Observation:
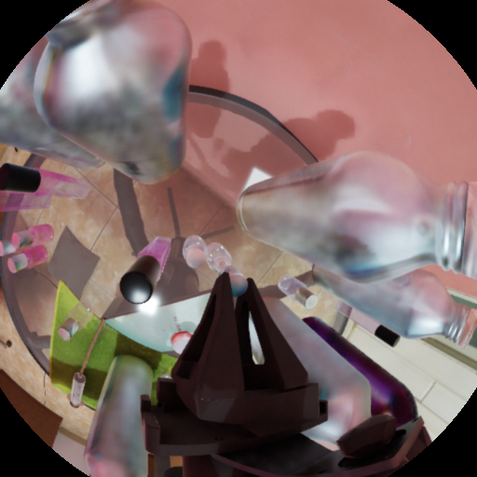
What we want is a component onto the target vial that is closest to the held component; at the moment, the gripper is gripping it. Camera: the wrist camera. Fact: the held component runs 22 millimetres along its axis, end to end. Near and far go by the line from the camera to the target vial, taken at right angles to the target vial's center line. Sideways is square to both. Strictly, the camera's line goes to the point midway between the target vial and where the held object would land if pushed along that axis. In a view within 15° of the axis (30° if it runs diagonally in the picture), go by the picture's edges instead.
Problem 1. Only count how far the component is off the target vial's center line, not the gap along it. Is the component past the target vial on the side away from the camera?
Yes
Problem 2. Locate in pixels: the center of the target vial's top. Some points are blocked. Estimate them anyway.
(223, 265)
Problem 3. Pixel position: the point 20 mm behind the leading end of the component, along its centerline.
(235, 285)
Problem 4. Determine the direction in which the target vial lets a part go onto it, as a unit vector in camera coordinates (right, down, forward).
[-0.25, -0.15, 0.96]
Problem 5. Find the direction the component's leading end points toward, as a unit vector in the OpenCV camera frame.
[-0.26, -0.13, 0.96]
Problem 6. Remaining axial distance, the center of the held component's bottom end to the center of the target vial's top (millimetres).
Hard to tell from this far: about 13 to 31 mm. A closer look would settle it.
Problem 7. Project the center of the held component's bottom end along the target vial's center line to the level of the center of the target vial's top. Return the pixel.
(224, 268)
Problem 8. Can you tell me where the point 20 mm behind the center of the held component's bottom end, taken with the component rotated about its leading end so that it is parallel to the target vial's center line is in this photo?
(235, 285)
